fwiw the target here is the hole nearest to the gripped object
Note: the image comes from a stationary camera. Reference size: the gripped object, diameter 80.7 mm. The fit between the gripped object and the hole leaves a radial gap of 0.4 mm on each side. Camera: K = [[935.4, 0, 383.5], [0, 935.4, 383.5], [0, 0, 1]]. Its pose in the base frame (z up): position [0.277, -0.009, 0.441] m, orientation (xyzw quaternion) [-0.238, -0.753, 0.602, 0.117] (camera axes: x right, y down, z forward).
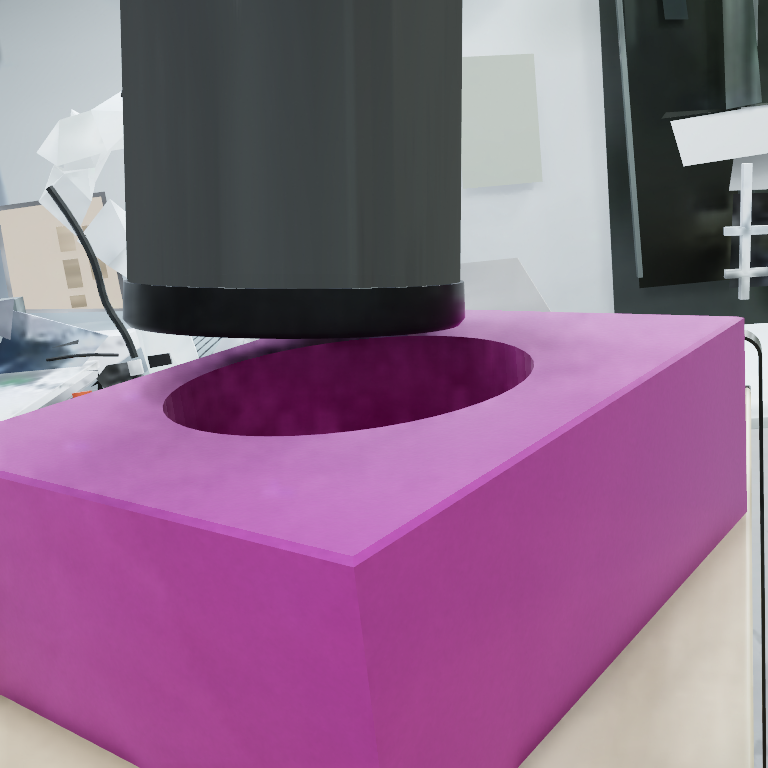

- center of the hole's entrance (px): [348, 377]
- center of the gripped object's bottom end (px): [296, 321]
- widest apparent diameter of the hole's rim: 374 px
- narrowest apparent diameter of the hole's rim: 90 px
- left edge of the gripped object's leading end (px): [125, 321]
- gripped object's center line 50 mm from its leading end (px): [294, 107]
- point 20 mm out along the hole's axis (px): [337, 288]
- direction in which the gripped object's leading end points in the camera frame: [-0.01, 0.99, 0.15]
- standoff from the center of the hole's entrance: 10.2 mm
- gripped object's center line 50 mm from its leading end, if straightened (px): [267, 106]
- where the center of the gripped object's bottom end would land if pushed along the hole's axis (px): [302, 362]
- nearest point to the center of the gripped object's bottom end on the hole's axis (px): [343, 332]
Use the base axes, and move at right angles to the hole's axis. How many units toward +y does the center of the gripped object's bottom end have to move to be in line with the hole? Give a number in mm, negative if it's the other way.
23.5
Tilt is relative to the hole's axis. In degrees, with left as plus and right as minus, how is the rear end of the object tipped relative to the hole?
-7.1°
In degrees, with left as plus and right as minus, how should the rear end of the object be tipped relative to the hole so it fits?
+7.1°
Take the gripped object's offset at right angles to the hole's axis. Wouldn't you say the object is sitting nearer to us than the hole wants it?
No
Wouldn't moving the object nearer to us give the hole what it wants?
Yes
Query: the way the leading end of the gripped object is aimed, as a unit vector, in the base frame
[0.15, 0.03, -0.99]
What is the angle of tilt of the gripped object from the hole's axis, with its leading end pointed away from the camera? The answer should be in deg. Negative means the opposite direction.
-5.0
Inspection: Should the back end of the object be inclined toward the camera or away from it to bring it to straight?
The back end should be inclined 5.0° toward the camera.
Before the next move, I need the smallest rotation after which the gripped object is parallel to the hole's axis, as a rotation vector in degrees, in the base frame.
[-2, 9, 0]
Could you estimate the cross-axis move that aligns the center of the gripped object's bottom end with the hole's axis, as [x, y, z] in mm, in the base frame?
[-0.4, 23.5, 0.0]
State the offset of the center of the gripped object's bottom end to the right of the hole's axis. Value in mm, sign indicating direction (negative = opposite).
-10.2
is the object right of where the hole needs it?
no
